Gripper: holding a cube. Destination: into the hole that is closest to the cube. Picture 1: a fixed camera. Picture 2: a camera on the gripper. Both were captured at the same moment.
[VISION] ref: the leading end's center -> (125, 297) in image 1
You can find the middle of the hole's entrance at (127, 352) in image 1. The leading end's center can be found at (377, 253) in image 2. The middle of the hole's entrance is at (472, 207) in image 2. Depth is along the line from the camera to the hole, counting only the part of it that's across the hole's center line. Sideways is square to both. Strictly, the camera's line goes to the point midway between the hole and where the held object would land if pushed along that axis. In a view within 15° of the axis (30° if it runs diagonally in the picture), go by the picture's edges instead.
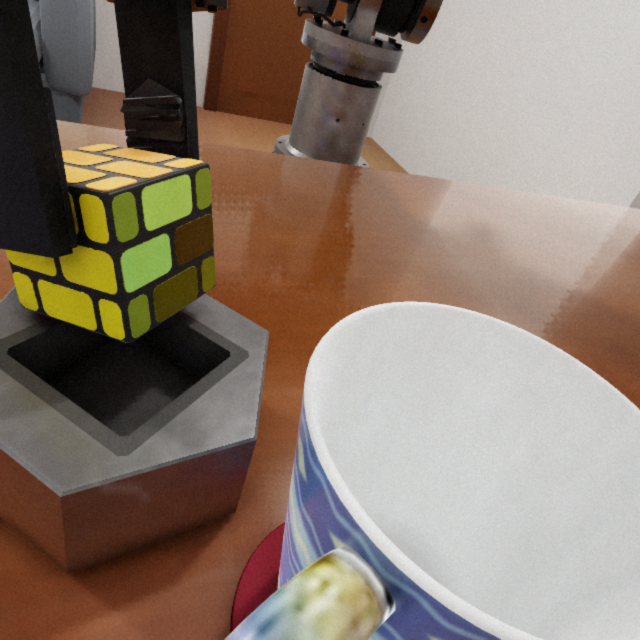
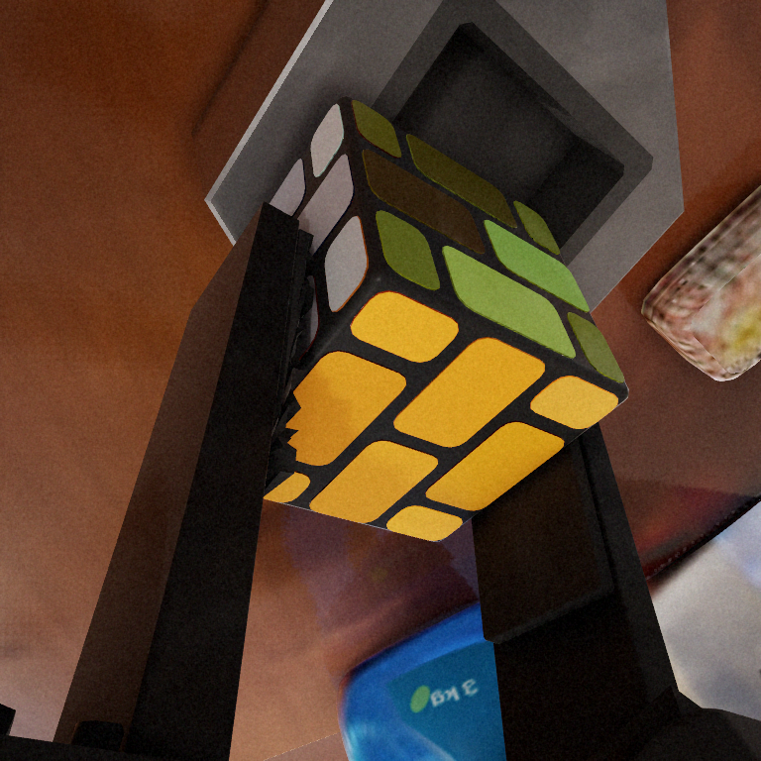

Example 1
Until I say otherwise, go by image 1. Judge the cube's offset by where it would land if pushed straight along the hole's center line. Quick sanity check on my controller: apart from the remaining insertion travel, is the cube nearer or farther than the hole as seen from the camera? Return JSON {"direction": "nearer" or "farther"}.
{"direction": "farther"}
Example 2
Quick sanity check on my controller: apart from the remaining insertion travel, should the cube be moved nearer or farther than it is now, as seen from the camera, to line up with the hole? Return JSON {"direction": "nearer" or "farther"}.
{"direction": "nearer"}
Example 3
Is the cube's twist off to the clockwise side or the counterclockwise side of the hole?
counterclockwise
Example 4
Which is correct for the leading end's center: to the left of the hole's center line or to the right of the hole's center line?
left
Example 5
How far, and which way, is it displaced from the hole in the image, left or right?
1.5 mm left
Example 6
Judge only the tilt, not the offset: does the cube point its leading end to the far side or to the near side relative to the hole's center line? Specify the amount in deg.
near side, 10°
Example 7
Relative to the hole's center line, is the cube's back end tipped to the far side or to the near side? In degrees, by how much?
far side, 10°
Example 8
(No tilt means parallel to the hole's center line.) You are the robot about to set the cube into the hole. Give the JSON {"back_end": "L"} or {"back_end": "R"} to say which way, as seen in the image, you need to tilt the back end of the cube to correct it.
{"back_end": "R"}
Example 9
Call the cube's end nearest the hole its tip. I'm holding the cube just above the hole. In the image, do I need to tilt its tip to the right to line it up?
No
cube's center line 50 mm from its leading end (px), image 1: (105, 171)
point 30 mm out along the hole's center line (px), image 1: (130, 287)
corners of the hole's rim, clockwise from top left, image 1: (2, 351), (130, 290), (233, 354), (123, 439)
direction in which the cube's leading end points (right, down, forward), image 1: [-0.07, 0.86, 0.50]
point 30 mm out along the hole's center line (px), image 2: (530, 265)
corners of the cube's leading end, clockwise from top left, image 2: (341, 86), (546, 215), (401, 366), (211, 289)
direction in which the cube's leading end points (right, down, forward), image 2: [-0.13, -0.73, 0.67]
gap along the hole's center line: 7.0 mm
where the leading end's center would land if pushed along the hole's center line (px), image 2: (369, 239)
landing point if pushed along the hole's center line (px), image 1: (124, 310)
